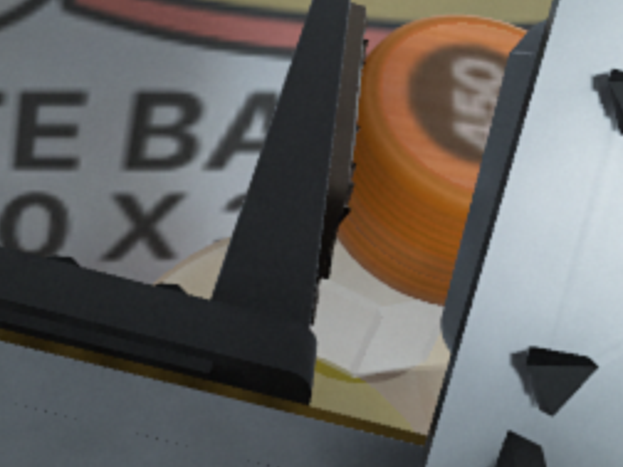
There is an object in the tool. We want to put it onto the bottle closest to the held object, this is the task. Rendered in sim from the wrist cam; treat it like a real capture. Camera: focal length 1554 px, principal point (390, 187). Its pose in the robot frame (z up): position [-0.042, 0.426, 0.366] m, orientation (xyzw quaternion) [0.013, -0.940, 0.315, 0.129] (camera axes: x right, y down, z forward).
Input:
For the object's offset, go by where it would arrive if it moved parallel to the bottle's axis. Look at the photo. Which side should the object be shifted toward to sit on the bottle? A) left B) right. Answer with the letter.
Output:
A

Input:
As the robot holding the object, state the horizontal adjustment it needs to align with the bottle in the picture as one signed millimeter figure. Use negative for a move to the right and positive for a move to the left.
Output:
+5.4 mm

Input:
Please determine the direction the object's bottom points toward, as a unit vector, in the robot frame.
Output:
[0.00, 0.00, -1.00]

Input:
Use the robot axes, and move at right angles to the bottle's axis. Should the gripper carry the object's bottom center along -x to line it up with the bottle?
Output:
No

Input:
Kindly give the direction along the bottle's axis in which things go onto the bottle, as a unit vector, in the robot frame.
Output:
[0.00, 0.00, -1.00]

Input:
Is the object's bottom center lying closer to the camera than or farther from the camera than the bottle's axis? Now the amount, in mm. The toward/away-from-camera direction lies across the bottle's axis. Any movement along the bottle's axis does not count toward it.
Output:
Farther, 2.7 mm
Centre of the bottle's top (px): (384, 227)
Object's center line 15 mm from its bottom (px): (479, 126)
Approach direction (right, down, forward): [-0.25, 0.59, 0.77]
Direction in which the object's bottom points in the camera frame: [-0.25, 0.59, 0.77]
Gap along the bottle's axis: 6.2 mm
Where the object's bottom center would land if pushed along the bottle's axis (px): (430, 230)
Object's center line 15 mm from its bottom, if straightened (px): (479, 126)
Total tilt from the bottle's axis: 0.1°
